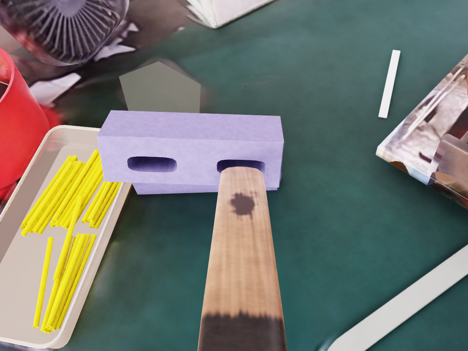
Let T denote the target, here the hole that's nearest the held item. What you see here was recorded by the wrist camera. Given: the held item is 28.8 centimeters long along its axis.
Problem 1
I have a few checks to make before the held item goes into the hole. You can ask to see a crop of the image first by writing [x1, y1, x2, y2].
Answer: [150, 140, 300, 290]
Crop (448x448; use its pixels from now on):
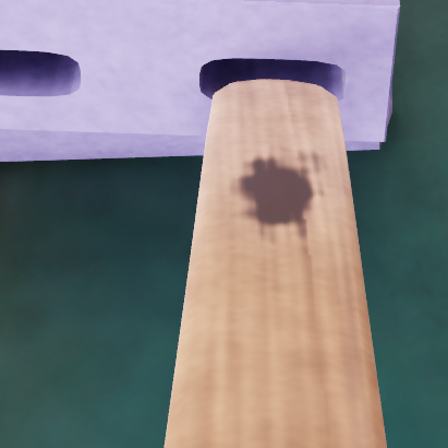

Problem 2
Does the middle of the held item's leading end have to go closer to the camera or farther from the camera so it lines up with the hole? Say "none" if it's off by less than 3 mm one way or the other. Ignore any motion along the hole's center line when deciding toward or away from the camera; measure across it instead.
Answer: Farther

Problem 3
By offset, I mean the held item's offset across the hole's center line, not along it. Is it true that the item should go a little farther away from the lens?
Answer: Yes

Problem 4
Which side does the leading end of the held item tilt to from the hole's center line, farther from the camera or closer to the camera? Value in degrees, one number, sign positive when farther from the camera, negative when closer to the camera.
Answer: 5

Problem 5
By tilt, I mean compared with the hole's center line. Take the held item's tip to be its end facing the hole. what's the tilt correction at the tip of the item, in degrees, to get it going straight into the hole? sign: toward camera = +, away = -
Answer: +5°

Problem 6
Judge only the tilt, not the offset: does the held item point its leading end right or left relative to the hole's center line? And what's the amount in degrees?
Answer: 0°

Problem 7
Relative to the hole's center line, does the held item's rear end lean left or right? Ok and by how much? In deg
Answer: 0°
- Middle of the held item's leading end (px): (275, 83)
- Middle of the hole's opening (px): (273, 82)
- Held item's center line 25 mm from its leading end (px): (275, 155)
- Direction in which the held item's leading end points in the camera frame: [0.02, -0.48, 0.88]
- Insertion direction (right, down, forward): [0.02, -0.56, 0.83]
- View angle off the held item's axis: 28°
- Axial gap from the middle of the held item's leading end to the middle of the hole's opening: 6.9 mm
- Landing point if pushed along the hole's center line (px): (275, 62)
